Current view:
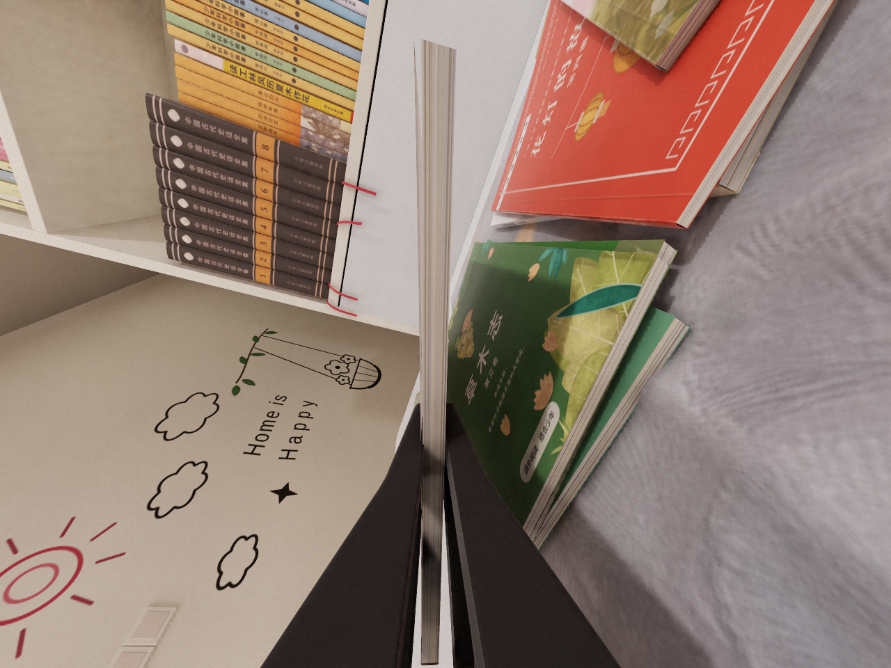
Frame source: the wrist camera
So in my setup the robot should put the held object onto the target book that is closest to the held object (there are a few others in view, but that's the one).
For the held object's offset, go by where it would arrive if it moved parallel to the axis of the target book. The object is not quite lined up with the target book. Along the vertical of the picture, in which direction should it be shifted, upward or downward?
Downward
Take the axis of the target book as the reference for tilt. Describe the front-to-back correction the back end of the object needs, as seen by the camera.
Leaning toward the camera
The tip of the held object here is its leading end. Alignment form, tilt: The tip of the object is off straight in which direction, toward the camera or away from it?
The tip is off straight by 9° toward the camera.
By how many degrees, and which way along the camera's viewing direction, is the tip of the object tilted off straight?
9° toward the camera
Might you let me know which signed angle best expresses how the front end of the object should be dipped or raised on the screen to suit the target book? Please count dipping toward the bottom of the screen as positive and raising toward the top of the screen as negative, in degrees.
+13°
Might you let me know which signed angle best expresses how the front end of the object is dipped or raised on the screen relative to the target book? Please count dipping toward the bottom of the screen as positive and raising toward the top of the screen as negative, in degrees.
-13°
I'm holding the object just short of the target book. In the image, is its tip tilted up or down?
Up
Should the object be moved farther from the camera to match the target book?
Yes
